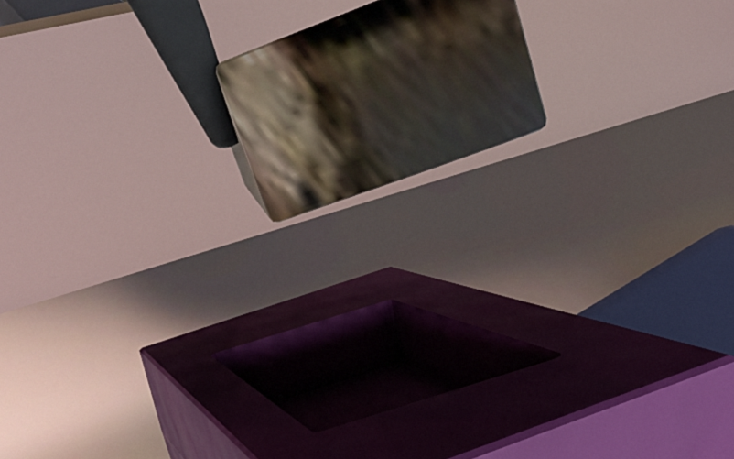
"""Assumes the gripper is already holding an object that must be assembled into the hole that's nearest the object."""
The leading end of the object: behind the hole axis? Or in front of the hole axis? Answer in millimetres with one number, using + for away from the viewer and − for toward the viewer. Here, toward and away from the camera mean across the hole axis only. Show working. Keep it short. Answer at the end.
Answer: Leading end at (369, 166), hole at (361, 354)
Gap along the axis ≈ 27.6 mm
Pushed straight in, it lands at (403, 350)
Its miss has a component of 3.6 px toward the viewer
Scale that way ≈ 2.25 px/mm
Offset = 3.6 / 2.25 = 1.6 mm
So: -1.6
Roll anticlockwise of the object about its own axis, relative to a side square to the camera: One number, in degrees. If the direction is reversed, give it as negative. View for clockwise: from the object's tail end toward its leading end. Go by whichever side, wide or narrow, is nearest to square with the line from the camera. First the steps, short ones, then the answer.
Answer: Across its leading end, its midline runs from (257, 206) to (484, 124)
Square to the camera, that would run from (257, 203) to (489, 125)
So it's rolled about 10° anticlockwise
So: 10
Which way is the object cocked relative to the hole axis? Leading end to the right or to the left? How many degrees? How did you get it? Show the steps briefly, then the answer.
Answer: Leading end at (369, 166)
20 mm back along its center line: (326, 20)
If it were straight, that would be at (341, 16)
The difference has a component of 15.3 px to the left
At about 7.9 px/mm, that's 15.3 / 7.9 = 1.9 mm
Its tail end leans asin(1.9 / 20) = 5° that way, so its leading end points to the right
So: Right, 5°
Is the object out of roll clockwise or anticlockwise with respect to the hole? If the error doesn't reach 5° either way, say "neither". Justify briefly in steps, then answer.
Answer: Across its leading end, its midline runs from (257, 206) to (484, 124)
Matched to the hole, that would run from (264, 209) to (469, 124)
So it's rolled about 16° clockwise
So: Clockwise
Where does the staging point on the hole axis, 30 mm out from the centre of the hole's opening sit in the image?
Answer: (321, 158)
